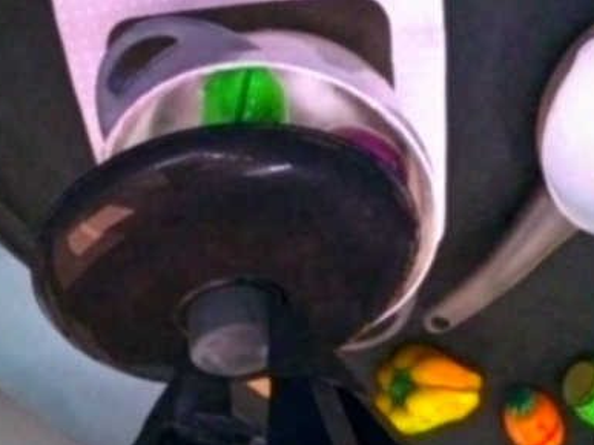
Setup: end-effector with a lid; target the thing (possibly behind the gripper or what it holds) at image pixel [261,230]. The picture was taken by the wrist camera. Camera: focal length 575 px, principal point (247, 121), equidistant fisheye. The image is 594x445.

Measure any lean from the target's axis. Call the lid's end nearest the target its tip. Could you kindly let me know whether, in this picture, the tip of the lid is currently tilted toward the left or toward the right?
The tip is tilted toward the left.
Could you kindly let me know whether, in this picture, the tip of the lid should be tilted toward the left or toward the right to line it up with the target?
The tip should be tilted toward the right.
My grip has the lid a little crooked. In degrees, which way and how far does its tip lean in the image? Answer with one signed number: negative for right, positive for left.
19.7°
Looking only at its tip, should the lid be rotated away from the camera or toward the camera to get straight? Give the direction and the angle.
Away from the camera, 6.7°
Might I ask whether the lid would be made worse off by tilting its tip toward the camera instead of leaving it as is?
Yes
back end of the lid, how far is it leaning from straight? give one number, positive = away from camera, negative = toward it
+6.7°
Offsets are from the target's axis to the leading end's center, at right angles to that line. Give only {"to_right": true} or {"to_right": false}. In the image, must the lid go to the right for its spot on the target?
{"to_right": true}
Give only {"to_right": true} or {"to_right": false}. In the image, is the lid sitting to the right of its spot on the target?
{"to_right": false}
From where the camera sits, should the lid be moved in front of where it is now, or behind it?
in front
